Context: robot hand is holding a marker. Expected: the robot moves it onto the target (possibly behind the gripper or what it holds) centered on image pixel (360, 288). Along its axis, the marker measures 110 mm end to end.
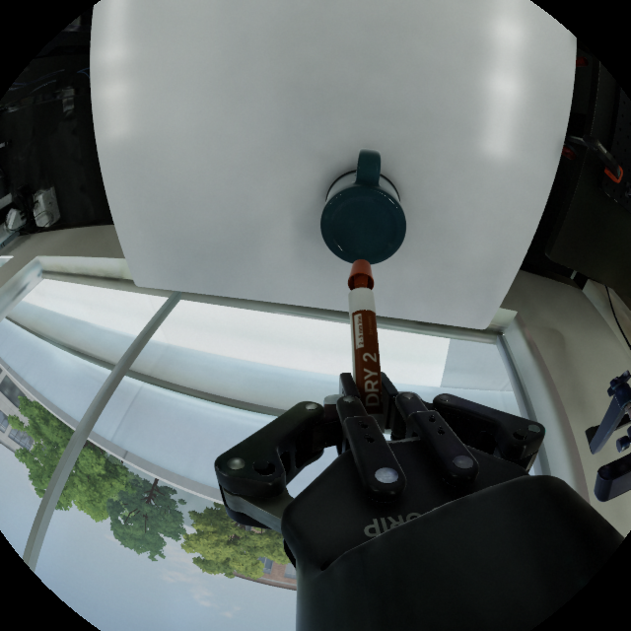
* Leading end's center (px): [360, 294]
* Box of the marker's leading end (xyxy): [347, 286, 373, 300]
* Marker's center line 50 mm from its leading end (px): [366, 365]
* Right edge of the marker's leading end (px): [373, 293]
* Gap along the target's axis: 4.6 mm
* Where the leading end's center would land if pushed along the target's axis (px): [360, 290]
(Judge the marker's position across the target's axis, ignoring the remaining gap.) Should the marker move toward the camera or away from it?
toward
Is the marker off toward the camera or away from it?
away
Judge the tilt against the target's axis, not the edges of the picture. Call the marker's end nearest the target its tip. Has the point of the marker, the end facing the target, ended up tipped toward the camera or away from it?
Toward the camera
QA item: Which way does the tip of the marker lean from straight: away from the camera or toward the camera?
The tip leans 22.4° toward the camera.
